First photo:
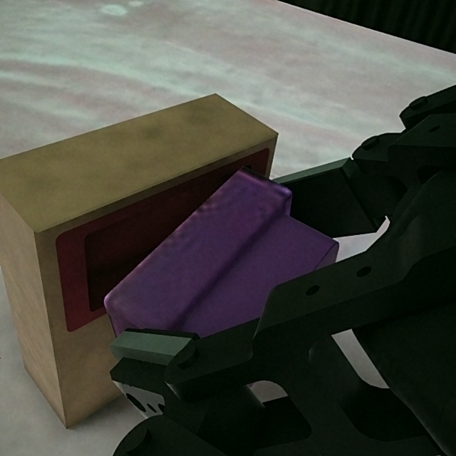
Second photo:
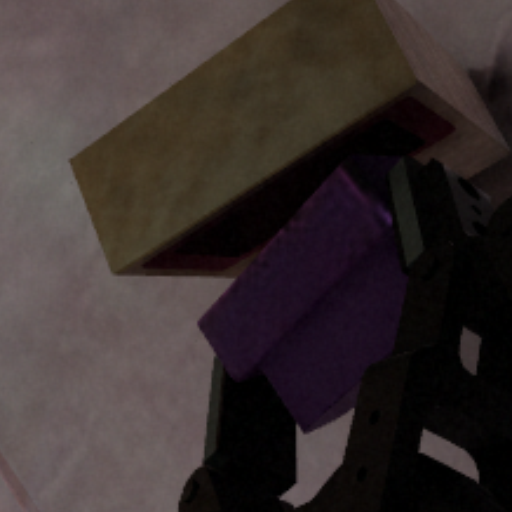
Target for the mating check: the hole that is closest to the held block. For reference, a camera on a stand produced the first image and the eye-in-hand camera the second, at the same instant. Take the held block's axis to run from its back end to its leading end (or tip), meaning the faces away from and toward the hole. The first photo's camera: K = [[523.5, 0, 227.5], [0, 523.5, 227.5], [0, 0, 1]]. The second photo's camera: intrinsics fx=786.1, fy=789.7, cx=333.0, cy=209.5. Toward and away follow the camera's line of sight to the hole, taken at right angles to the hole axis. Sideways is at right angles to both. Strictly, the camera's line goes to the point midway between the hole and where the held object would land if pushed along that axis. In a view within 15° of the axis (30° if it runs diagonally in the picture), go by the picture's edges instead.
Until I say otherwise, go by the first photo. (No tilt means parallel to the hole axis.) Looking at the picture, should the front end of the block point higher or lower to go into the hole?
higher
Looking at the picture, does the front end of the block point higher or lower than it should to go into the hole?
lower
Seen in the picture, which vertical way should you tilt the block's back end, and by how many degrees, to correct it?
Down, 10°
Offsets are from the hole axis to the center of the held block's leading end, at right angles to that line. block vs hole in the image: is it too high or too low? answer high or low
low
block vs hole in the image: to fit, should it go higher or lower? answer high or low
high
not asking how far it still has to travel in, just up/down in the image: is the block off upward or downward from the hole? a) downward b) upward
a
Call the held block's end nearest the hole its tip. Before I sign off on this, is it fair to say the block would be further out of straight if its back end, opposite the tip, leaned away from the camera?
Yes
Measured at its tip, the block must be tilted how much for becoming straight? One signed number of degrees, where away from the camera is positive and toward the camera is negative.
+7°
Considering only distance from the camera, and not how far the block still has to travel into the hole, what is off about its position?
It is too close to the camera
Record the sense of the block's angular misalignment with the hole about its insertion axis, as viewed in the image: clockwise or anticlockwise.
anticlockwise
